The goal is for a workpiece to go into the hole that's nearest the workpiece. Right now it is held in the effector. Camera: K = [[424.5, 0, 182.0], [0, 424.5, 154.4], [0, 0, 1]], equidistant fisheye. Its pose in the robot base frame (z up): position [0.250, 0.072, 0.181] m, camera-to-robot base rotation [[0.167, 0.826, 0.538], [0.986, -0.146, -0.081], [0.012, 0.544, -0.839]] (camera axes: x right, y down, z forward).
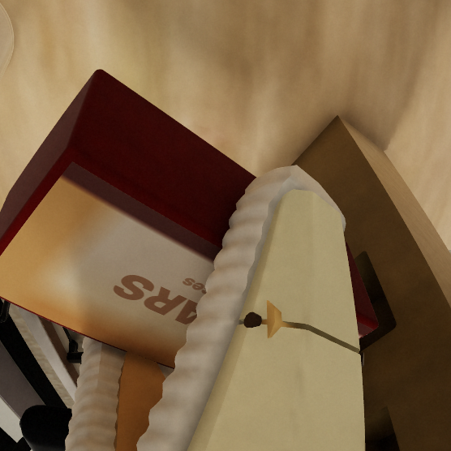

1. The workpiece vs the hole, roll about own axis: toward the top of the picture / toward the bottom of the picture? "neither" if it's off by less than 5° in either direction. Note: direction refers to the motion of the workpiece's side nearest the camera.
neither
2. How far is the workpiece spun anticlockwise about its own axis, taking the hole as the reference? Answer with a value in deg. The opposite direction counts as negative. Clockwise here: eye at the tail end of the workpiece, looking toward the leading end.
-1
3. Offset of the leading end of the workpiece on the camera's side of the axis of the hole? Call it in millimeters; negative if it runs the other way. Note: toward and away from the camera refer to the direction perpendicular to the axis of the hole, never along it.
8.5
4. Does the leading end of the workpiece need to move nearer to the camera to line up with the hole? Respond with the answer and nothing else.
No
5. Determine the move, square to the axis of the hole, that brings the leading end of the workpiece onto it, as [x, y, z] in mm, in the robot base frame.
[2.8, -2.7, -8.0]
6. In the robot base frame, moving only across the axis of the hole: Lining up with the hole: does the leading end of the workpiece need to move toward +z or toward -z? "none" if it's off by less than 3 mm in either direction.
-z
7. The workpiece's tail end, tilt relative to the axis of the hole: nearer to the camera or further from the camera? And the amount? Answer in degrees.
5° nearer
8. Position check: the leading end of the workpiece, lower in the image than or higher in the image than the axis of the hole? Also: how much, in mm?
2.5 mm lower
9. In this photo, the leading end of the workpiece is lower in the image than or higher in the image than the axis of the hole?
Lower
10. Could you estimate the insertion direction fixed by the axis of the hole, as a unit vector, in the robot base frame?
[0.69, 0.72, 0.00]
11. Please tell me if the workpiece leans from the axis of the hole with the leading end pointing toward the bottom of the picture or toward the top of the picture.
Down
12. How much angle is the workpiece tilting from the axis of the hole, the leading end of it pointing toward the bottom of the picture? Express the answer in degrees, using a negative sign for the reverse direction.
3
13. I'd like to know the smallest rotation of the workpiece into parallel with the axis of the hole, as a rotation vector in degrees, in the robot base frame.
[1, -1, 6]
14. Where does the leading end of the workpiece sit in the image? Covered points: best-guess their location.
(303, 320)
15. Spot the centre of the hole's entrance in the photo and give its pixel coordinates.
(329, 324)
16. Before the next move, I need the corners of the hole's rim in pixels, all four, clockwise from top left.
(276, 320), (365, 249), (397, 326), (290, 394)
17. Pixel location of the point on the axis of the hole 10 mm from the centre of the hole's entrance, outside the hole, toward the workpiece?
(314, 318)
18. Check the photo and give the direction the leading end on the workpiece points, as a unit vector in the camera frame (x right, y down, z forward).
[0.77, 0.51, 0.38]
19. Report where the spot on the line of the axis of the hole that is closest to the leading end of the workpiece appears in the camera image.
(293, 310)
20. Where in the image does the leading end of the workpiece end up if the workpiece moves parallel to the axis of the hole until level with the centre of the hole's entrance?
(340, 333)
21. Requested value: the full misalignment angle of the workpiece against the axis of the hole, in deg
6
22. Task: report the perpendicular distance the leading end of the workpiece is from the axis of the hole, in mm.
8.9
